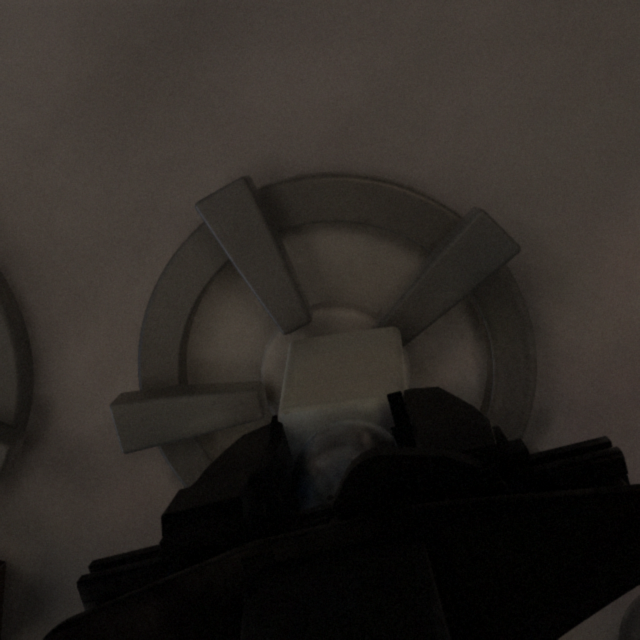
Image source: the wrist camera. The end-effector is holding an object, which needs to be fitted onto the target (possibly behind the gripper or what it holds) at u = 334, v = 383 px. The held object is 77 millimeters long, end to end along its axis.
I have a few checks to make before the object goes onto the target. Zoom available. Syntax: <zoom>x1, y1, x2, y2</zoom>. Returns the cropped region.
<zoom>200, 280, 430, 510</zoom>
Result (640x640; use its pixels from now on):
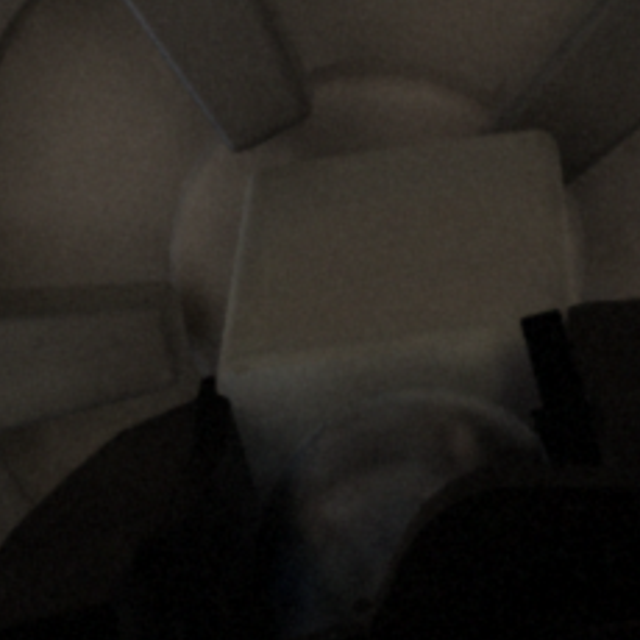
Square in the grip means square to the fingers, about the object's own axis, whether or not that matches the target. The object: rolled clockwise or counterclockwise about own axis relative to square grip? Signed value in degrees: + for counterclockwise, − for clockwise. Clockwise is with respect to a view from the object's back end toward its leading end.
-7
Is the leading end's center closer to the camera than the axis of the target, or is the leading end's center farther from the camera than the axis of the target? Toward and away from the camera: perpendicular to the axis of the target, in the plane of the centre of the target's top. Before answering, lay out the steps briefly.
Leading end at x=421, y=294, target at x=374, y=287
Gap along the axis ≈ 12.5 mm
Pushed straight on, it lands at x=421, y=258
Its miss has a component of 31.3 px closer to the camera
Scale that way ≈ 8.27 px/mm
Offset = 31.3 / 8.27 = 3.8 mm
Final answer: closer
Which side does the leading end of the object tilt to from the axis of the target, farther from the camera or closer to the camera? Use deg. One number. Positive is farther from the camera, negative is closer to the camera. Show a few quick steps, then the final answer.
If it were straight, the object would be seen about 19° from end-on
It's seen about 19° from end-on
Its back end leans 19 - 19 = 0°
Final answer: 0
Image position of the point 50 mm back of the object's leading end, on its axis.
x=415, y=486
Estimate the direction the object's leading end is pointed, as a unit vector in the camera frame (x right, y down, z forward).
[0.05, -0.23, 0.97]
